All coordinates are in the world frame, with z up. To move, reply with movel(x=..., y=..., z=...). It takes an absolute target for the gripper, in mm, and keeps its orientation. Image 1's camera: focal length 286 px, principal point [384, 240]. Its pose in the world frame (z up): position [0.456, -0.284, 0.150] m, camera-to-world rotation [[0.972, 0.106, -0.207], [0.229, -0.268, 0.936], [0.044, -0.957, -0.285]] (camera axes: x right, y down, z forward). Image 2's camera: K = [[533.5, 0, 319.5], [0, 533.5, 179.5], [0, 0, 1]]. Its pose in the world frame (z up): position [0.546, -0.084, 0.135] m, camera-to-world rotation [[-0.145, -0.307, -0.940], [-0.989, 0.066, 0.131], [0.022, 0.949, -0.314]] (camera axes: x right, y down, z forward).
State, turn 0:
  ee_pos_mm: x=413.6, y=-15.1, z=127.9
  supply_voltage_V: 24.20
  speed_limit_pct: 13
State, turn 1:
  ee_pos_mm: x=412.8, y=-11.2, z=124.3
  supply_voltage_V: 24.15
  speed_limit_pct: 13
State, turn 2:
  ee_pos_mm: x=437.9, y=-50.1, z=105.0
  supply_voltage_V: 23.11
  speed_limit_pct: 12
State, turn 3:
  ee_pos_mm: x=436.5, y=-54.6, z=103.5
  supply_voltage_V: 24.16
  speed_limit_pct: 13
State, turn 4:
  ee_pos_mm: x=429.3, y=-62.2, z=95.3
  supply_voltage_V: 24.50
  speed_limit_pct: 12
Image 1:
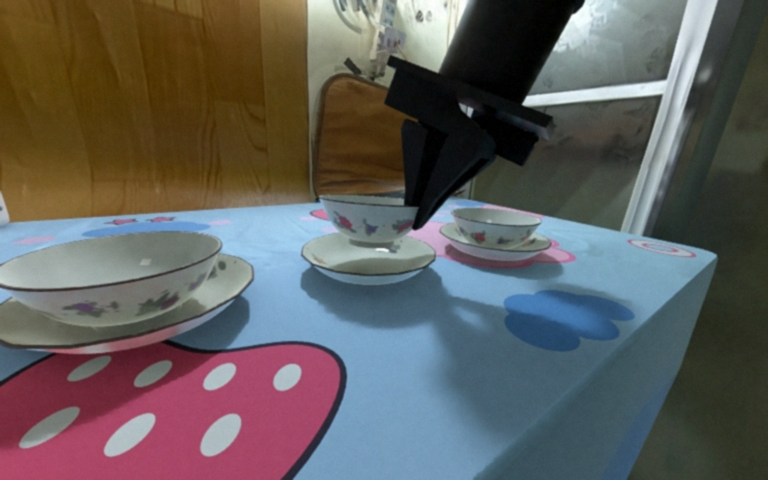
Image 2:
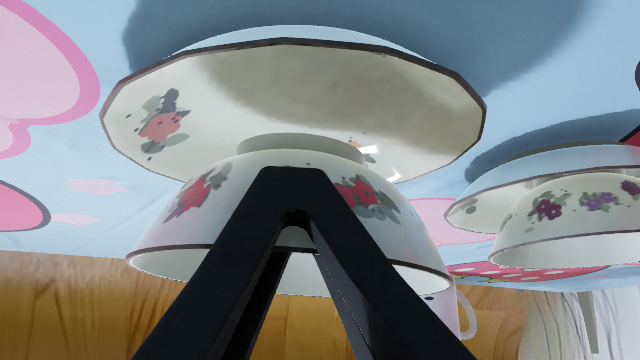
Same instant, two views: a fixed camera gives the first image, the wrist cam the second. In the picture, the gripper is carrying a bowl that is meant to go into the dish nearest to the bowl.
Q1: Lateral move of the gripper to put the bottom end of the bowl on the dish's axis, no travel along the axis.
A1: movel(x=427.4, y=-60.7, z=95.3)
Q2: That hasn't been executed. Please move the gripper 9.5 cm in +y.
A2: movel(x=429.3, y=32.8, z=95.3)
